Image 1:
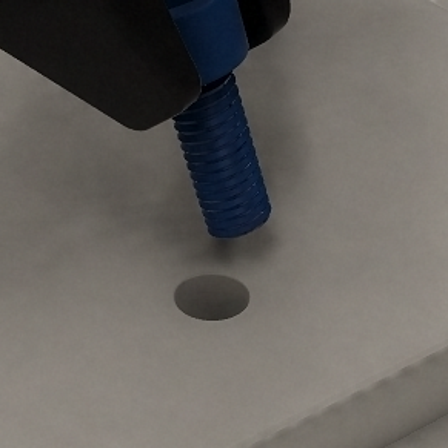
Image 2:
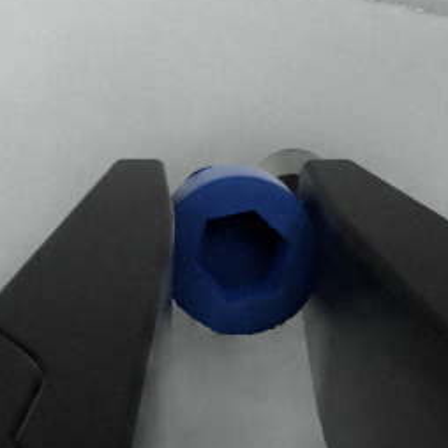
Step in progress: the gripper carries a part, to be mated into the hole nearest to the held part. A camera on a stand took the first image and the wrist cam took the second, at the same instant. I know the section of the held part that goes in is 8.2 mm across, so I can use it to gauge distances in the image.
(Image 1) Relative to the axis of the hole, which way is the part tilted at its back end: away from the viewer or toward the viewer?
Away
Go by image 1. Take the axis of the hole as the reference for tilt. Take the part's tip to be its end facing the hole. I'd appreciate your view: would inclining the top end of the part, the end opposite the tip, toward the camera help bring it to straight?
Yes
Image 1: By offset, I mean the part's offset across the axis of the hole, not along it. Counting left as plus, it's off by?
-3.0 mm
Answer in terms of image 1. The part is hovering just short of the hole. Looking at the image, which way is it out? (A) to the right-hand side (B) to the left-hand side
A
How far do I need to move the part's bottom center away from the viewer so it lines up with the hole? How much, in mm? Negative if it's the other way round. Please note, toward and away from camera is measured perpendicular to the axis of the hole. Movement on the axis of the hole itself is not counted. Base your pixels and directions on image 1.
-7.7
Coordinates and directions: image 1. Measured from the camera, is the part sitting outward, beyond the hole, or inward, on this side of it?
Outward
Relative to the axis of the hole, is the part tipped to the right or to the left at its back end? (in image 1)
Left
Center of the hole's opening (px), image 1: (211, 295)
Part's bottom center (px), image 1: (240, 221)
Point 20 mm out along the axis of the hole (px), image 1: (217, 152)
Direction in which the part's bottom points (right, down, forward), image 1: [0.33, 0.74, 0.58]
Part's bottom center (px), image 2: (215, 205)
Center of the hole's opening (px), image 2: (293, 192)
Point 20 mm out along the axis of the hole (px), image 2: (297, 154)
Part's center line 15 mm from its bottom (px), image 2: (227, 228)
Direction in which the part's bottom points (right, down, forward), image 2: [0.04, 0.01, 1.00]
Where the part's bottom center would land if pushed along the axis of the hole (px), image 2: (217, 213)
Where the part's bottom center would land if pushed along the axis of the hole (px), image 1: (238, 258)
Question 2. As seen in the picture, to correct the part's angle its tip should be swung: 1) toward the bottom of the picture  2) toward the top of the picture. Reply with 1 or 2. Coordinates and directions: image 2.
1
